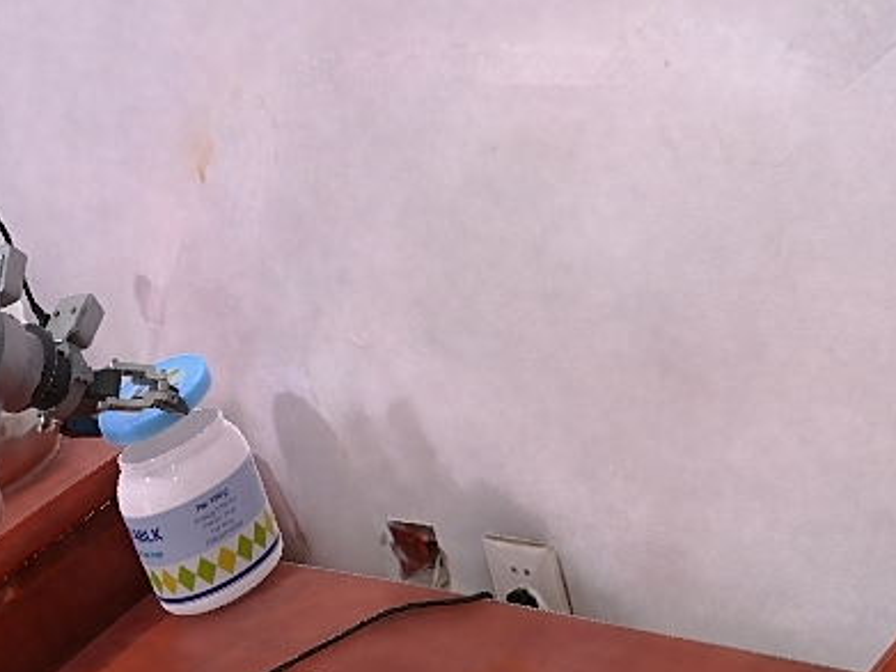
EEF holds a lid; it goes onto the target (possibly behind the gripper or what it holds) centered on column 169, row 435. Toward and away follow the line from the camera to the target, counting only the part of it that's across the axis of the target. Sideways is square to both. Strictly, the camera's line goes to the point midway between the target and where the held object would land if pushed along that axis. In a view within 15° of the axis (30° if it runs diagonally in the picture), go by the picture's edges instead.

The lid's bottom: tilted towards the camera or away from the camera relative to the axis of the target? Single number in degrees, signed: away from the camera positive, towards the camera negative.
10
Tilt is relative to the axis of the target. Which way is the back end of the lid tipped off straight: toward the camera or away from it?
The back end is tipped toward the camera.
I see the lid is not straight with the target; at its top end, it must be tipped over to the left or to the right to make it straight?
It must be tipped to the right.
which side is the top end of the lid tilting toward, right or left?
left
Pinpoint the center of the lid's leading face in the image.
[157, 405]
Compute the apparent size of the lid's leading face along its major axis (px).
126 px
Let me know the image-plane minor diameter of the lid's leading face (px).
48 px
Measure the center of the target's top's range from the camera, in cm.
120.5 cm
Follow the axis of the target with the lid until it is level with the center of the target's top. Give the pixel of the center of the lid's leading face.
[168, 435]
